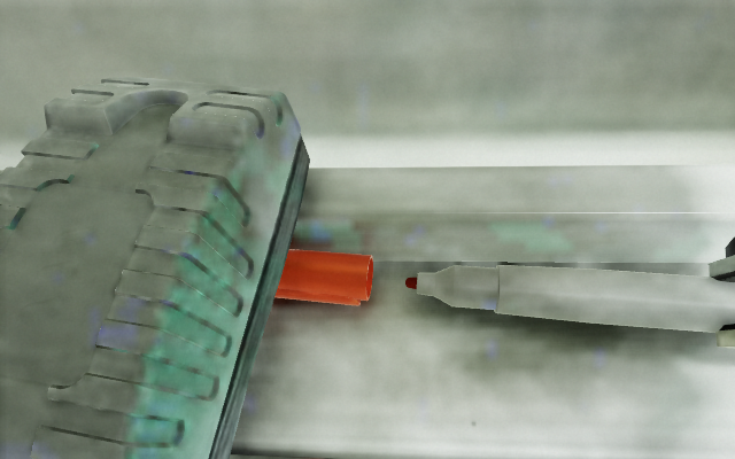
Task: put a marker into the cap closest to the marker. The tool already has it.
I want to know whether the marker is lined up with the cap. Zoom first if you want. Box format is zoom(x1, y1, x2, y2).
zoom(340, 230, 480, 370)
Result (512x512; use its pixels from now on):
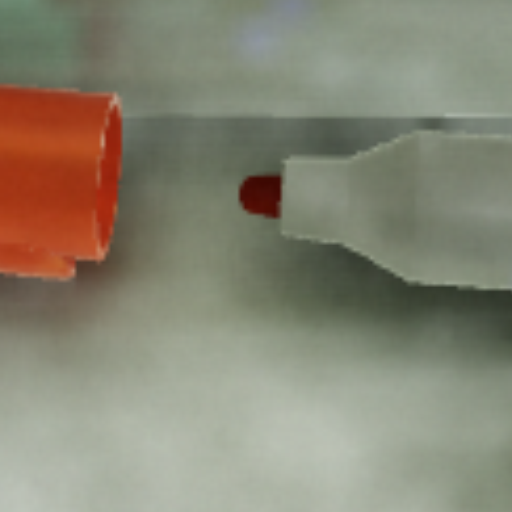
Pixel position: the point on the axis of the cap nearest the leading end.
(240, 189)
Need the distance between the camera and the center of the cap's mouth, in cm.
16.3 cm
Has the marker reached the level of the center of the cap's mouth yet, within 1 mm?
no
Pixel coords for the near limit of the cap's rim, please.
(99, 175)
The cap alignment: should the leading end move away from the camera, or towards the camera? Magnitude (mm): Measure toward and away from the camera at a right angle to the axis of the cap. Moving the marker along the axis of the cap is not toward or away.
Can't tell exactly from this view: somewhere between 8 mm towards and 5 mm away. I'd look again from closer, or from another side.
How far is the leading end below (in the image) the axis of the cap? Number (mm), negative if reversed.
0
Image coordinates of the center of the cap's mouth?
(109, 176)
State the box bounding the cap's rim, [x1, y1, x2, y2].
[96, 104, 120, 250]
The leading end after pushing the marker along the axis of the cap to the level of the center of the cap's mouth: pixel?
(106, 180)
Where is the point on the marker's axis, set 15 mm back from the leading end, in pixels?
(402, 205)
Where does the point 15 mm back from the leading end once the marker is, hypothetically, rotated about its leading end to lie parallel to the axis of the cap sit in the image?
(401, 209)
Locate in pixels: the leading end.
(239, 193)
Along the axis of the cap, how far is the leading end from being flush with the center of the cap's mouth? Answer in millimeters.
13 mm
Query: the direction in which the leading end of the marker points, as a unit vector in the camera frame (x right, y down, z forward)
[-0.99, -0.06, 0.15]
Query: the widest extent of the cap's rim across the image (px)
147
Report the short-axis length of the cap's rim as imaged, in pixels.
19
